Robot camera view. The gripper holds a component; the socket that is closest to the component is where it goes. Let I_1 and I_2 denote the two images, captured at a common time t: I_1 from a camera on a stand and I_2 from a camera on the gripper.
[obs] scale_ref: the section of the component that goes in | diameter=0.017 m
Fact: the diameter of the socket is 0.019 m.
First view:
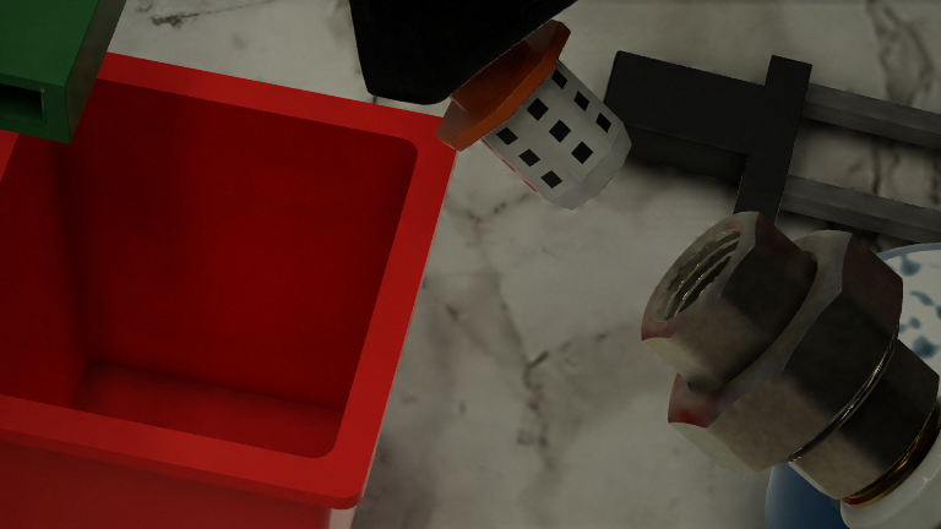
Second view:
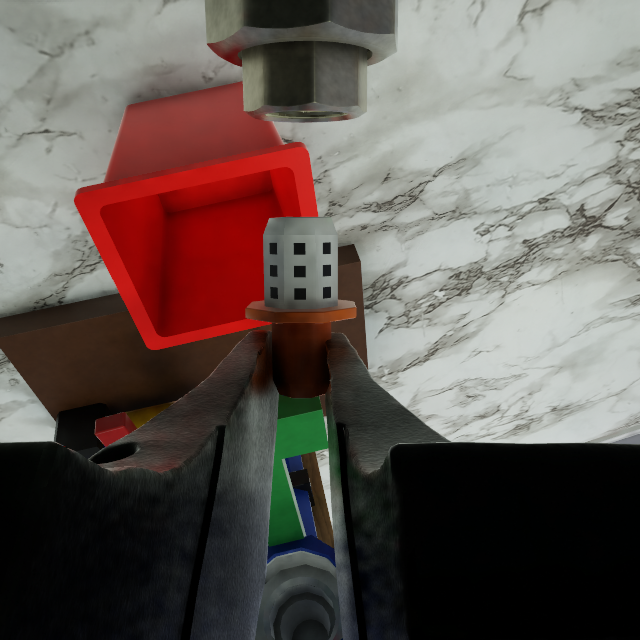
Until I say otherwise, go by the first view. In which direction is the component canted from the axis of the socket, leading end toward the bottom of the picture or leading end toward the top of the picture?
Down
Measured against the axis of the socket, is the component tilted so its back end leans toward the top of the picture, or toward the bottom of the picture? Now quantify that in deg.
Up, 3°
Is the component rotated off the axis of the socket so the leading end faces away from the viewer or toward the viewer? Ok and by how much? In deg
Away, 2°
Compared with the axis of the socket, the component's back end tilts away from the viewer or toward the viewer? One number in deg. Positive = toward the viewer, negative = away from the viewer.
2
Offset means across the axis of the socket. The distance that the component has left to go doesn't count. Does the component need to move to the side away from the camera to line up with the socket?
No
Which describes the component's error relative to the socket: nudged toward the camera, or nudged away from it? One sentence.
It's nudged away from the camera.
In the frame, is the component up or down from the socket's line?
It's up from the line in the frame.
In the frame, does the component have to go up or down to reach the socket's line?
It has to go down in the frame.
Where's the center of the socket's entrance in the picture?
x=695, y=272
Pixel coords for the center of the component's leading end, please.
x=597, y=176
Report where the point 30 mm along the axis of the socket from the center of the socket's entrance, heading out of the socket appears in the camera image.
x=558, y=152
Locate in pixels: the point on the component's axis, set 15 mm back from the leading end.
x=531, y=112
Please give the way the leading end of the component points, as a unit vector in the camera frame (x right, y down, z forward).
[0.70, 0.66, 0.28]
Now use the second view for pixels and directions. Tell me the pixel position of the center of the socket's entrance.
x=306, y=116
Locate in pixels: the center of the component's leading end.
x=300, y=217
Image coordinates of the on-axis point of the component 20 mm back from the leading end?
x=301, y=302
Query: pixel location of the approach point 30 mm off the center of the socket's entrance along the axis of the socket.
x=308, y=250
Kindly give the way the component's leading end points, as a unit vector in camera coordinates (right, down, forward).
[-0.01, -0.99, -0.15]
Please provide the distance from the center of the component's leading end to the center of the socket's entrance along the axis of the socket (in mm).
22 mm
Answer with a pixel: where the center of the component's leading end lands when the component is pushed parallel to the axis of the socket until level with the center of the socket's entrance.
x=298, y=116
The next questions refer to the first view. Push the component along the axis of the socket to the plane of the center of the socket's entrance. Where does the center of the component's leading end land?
x=698, y=265
